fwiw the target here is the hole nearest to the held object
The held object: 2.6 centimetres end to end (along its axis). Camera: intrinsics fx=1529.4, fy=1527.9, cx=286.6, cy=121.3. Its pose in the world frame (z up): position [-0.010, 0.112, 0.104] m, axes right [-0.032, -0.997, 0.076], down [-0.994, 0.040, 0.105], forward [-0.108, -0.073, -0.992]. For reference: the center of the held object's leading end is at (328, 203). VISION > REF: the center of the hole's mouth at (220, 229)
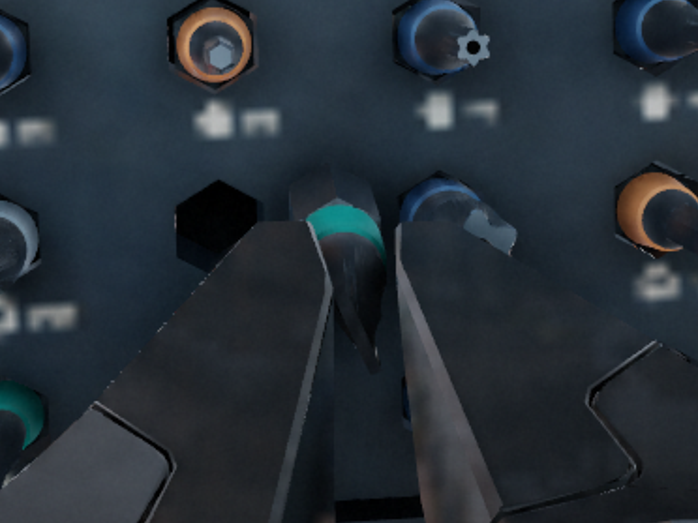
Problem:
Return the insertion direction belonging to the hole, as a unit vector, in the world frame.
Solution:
[0.00, 0.00, -1.00]

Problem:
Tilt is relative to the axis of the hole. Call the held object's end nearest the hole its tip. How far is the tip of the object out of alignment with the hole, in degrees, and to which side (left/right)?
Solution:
2 degrees, right

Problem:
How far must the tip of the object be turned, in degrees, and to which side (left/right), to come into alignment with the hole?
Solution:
2 degrees, left

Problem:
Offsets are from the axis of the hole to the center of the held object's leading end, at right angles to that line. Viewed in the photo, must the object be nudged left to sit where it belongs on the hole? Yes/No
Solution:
Yes

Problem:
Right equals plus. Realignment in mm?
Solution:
-8.6 mm

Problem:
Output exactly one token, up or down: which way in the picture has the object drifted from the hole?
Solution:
up

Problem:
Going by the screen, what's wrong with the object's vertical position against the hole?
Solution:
It's high

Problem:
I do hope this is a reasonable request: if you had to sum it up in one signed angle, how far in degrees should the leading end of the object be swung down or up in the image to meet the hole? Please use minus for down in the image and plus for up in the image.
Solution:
-10°

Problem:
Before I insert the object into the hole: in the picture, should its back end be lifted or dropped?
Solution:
Lifted

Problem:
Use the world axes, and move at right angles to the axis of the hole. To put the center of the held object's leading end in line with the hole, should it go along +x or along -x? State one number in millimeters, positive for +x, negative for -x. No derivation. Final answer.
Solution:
-2.0

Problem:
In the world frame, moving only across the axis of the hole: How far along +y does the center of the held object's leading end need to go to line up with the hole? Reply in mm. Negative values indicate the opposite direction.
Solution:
8.7

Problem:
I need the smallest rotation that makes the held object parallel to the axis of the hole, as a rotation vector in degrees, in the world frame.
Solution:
[2, 10, 0]

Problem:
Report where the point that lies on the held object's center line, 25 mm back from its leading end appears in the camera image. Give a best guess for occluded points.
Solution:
(357, 330)

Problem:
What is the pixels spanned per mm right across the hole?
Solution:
12.5

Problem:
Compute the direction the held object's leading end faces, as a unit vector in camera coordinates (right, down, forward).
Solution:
[-0.05, -0.27, 0.96]

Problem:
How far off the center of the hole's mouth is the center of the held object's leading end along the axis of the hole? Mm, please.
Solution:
Unclear when looking along the axis: roughly 0 to 10 mm. A side view would help.

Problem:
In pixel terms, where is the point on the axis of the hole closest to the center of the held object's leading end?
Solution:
(220, 233)

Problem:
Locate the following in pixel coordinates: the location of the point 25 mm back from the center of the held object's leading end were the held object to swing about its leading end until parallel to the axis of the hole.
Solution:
(369, 265)

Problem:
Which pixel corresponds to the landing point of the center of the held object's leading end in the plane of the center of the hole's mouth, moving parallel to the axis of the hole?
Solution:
(326, 200)
